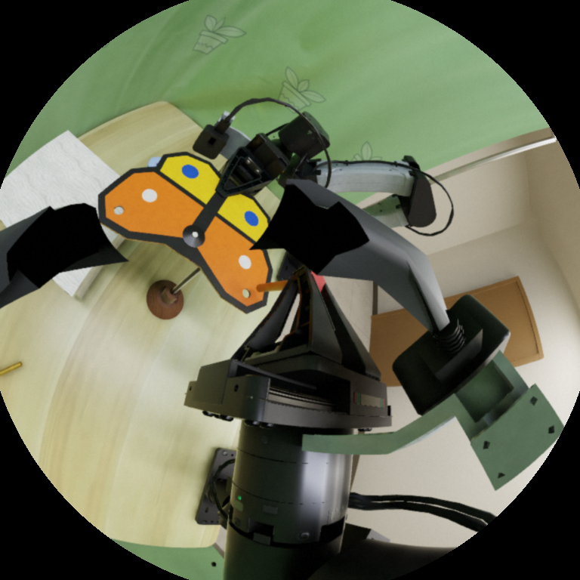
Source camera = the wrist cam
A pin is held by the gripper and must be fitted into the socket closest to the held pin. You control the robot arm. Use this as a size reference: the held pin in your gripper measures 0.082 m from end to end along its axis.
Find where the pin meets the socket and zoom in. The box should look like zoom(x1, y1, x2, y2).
zoom(210, 250, 310, 350)
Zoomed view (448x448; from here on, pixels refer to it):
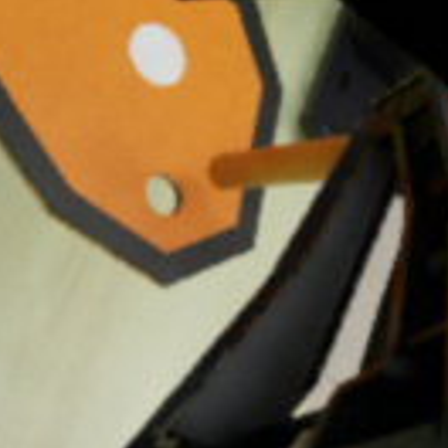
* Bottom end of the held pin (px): (221, 172)
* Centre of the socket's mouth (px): (164, 194)
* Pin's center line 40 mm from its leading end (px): (323, 160)
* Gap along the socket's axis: 16.4 mm
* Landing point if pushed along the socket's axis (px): (178, 189)

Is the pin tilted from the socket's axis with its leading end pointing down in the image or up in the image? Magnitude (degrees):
Up, 8°

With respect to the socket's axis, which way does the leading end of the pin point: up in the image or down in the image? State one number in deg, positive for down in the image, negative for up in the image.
-8

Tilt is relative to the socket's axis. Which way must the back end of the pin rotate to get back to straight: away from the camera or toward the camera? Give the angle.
Away from the camera, 13°

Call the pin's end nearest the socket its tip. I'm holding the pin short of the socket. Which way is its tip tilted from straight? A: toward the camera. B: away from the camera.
B

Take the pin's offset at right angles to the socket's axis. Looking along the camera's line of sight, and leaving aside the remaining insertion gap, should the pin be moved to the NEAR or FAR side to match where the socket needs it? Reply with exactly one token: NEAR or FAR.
NEAR
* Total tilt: 16°
